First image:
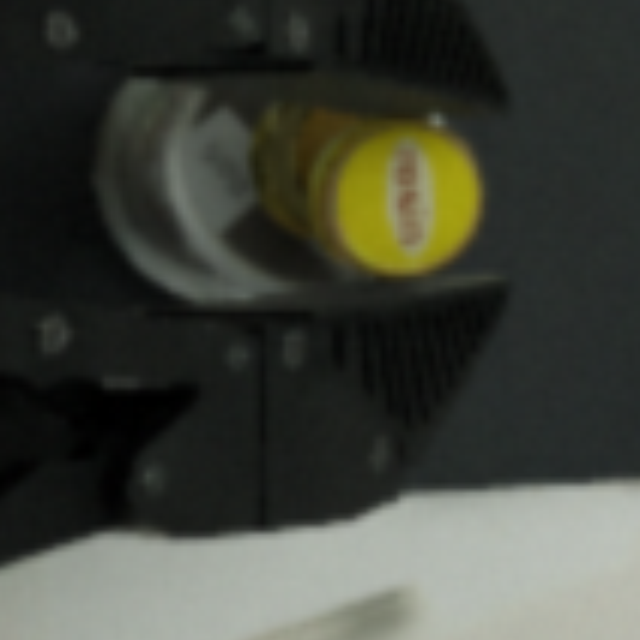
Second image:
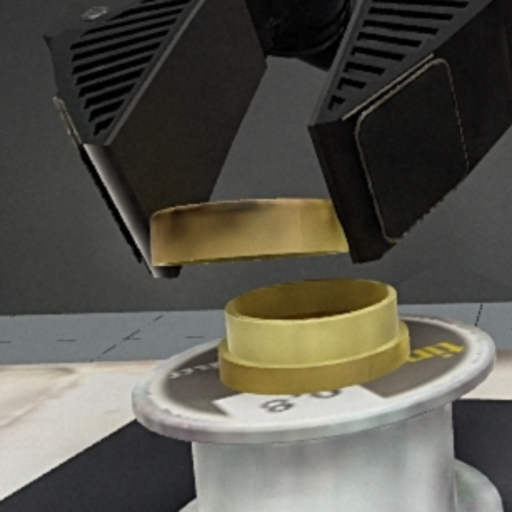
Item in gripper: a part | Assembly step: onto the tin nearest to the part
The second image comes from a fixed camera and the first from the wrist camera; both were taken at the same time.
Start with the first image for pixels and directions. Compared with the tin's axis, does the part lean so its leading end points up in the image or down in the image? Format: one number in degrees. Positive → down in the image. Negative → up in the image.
-1
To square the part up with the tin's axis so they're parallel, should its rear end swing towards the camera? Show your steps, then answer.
Leading end at (392, 197)
10 mm back along its center line: (413, 197)
If it were straight, that would be at (424, 193)
The difference has a component of 10.9 px towards the camera
At about 4.9 px/mm, that's 10.9 / 4.9 = 2.2 mm
Its rear end leans asin(2.2 / 10) = 13° that way, so its leading end points away from the camera
Final answer: No
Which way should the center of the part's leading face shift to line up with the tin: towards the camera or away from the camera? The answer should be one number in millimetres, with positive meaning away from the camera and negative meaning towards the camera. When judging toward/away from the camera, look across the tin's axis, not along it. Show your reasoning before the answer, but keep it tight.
The first image: leading end at (392, 197), tin at (359, 157)
The second image: leading end at (254, 258), tin at (312, 297)
Let g be the gap along the axis, d the offset away from the first image's camera, and s the offset downward in the first image
s ≈ 8.5 mm
In the first image it looks 4.1 mm out along the axis: 0.54 g + 0.84 d - 0.03 s = 4.1
In the second image it looks 7.1 mm out along the axis: 0.97 g - 0.24 d + 0.04 s = 7.1
Solving: g = 7.1 mm, d = 0.6 mm
Final answer: -0.6
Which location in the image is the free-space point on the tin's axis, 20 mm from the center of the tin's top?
(423, 146)
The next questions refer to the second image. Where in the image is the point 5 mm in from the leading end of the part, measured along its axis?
(252, 226)
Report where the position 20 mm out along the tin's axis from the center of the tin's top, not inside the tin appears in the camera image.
(303, 173)
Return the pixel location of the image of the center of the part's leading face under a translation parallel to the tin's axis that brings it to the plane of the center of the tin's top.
(257, 301)
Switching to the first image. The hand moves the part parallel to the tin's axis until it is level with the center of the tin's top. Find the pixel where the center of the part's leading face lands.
(369, 200)
